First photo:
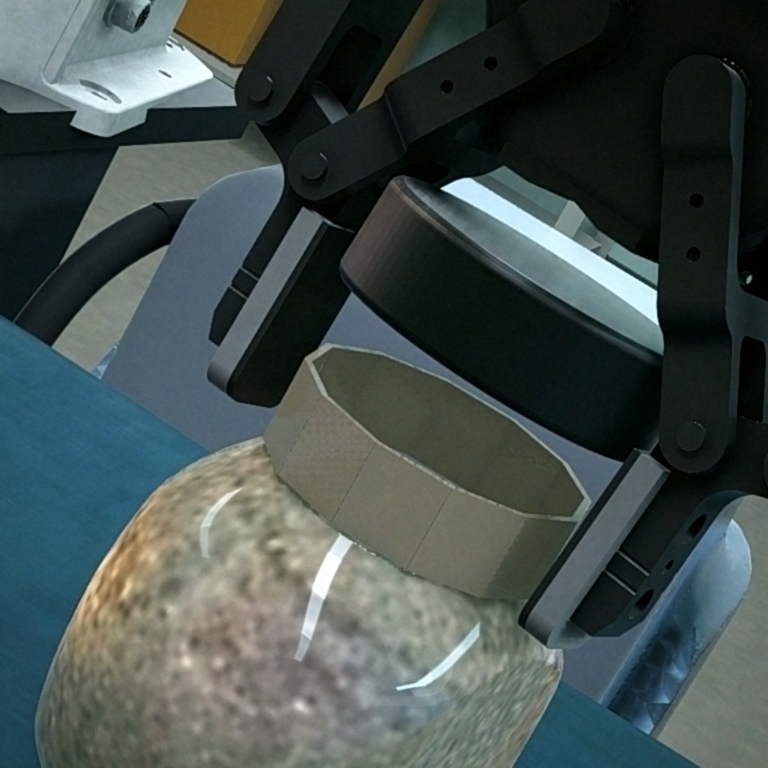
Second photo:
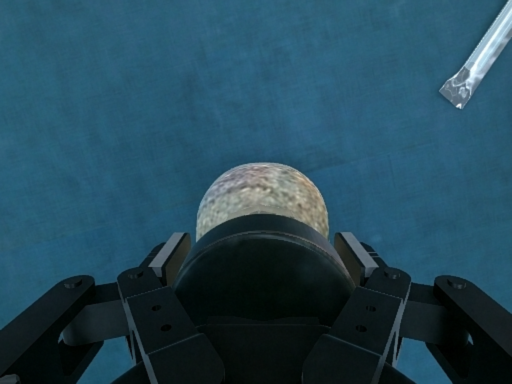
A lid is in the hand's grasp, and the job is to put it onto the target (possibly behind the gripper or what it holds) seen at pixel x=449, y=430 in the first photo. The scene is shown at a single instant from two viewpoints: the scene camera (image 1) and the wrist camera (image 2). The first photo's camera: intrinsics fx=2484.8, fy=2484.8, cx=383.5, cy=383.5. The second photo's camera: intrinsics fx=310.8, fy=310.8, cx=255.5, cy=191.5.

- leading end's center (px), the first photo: (490, 365)
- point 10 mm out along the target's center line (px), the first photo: (475, 384)
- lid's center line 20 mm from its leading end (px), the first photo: (549, 272)
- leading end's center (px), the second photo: (262, 291)
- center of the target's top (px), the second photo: (263, 276)
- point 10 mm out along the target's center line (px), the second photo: (263, 286)
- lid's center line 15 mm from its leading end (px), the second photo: (263, 315)
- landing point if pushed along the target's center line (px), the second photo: (262, 277)
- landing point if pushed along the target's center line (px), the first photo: (452, 431)
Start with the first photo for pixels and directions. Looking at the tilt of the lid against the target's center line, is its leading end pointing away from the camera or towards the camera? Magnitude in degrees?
towards, 7°
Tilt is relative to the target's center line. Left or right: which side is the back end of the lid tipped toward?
Right
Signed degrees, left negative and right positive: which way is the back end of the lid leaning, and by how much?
+3°
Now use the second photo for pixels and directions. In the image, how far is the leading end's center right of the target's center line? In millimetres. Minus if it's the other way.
-0.5
